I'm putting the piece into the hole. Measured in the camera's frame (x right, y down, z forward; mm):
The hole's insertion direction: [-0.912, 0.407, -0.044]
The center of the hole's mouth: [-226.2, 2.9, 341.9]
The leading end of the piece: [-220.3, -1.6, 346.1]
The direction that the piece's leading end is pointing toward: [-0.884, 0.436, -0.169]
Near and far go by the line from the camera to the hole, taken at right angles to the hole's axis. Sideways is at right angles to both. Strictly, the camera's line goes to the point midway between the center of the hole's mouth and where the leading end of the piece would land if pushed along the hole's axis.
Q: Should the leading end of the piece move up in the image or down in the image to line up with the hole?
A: Down
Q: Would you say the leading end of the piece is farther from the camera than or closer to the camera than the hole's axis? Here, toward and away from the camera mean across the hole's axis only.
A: Farther
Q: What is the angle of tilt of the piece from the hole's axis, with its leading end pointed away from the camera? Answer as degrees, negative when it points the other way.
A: -8
